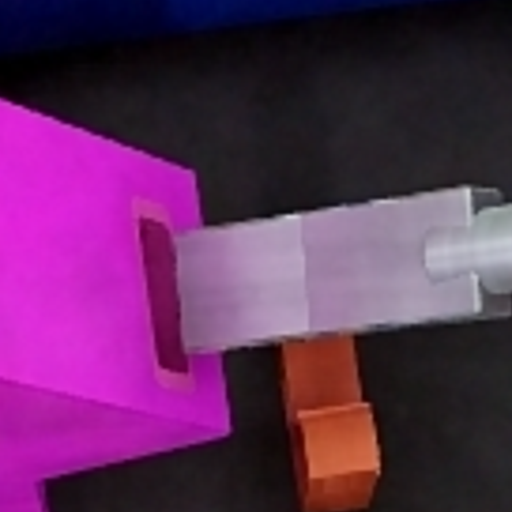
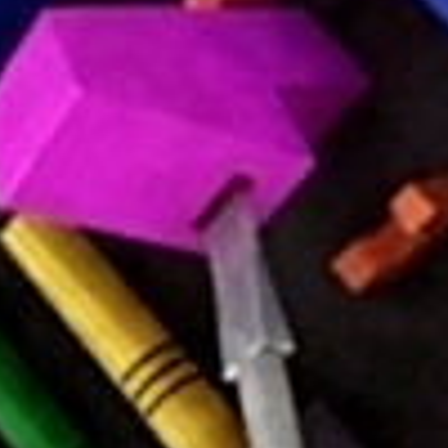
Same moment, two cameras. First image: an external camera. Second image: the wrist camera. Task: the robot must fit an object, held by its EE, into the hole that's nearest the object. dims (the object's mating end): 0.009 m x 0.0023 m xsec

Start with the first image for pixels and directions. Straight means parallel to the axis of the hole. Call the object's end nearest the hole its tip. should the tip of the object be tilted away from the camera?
no
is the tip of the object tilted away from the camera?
yes
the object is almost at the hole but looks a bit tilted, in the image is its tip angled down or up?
its tip is angled up.
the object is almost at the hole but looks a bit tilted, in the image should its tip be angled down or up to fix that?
its tip should be angled down.
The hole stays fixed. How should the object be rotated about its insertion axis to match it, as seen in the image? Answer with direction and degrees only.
clockwise 5 degrees
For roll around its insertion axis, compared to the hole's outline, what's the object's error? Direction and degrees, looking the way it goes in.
Counterclockwise 5°
